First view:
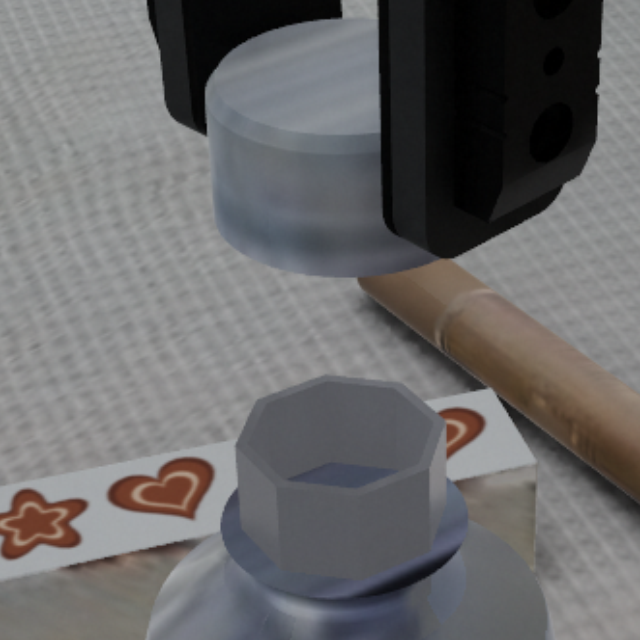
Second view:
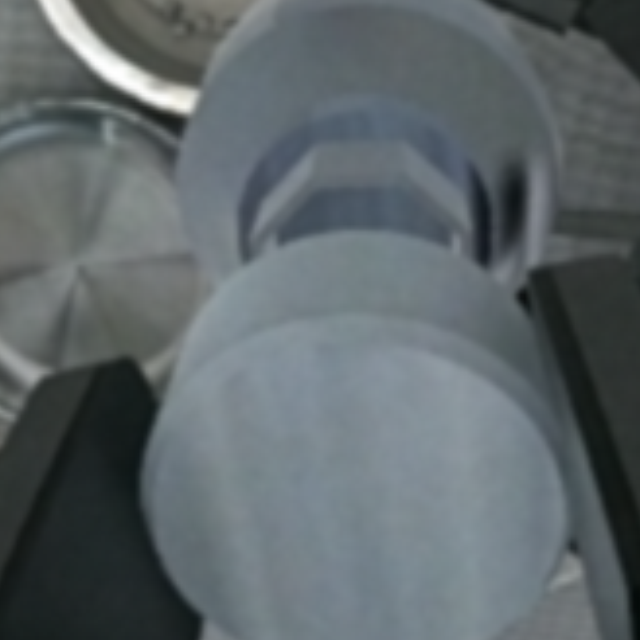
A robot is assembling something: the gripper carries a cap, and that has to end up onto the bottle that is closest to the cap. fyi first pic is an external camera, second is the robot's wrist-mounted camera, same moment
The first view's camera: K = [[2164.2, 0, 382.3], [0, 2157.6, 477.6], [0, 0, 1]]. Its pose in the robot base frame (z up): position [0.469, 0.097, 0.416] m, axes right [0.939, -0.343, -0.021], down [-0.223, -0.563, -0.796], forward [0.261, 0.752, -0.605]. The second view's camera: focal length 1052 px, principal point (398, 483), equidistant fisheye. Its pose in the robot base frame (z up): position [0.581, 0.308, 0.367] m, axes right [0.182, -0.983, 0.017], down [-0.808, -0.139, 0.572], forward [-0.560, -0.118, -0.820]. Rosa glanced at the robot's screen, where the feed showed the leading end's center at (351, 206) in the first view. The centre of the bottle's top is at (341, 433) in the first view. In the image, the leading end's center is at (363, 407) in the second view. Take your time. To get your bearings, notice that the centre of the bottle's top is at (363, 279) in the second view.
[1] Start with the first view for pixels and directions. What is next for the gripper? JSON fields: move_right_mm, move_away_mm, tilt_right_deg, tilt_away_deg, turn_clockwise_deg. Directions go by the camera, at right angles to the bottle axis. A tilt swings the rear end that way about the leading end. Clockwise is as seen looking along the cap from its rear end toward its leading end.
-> {"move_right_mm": -2.2, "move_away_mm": -0.7, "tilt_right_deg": 0, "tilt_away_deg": -1, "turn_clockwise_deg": 0}
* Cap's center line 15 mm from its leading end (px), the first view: (347, 87)
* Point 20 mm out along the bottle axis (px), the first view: (335, 295)
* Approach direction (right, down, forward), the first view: [0.02, 0.80, 0.61]
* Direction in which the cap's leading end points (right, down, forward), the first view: [0.02, 0.81, 0.59]
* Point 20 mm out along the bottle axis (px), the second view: (360, 365)
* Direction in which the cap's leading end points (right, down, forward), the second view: [0.00, -0.56, 0.83]
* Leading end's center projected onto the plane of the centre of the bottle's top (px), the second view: (366, 260)
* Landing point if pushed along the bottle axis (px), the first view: (358, 428)
